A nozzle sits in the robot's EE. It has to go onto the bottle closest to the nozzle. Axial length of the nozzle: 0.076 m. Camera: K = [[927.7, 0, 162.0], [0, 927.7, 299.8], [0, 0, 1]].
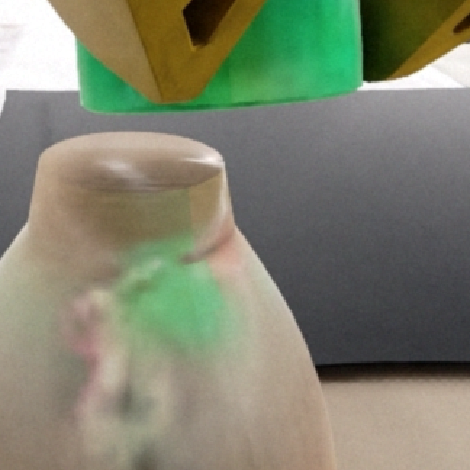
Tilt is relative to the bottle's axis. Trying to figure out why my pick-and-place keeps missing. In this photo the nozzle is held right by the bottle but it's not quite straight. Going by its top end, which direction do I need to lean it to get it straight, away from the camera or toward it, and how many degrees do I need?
Toward the camera, 12°
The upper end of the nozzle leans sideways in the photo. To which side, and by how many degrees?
Left, 6°
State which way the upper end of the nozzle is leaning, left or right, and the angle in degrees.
Left, 6 degrees
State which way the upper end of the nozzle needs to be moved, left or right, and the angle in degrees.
Right, 6 degrees
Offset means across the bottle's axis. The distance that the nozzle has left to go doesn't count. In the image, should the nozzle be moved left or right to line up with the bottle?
Left
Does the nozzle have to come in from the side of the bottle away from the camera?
No
